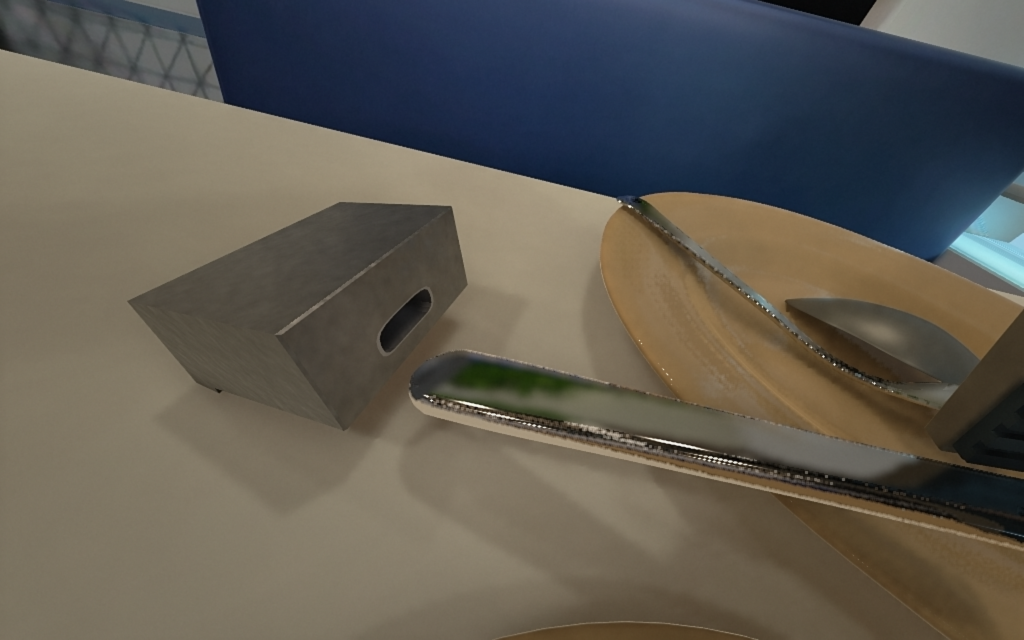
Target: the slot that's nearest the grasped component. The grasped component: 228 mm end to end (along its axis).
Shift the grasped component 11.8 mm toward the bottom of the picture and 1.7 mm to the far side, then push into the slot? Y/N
No. That move goes the wrong way. Move the grasped component 11.8 mm toward the top of the picture and 1.7 mm to the far side. Then slide it straight in.
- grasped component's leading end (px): (420, 371)
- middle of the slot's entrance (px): (408, 317)
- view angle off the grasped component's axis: 57°
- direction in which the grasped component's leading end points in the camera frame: [-0.93, -0.15, 0.33]
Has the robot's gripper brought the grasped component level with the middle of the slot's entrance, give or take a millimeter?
no
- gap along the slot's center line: 8.1 mm
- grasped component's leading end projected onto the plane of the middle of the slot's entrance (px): (391, 365)
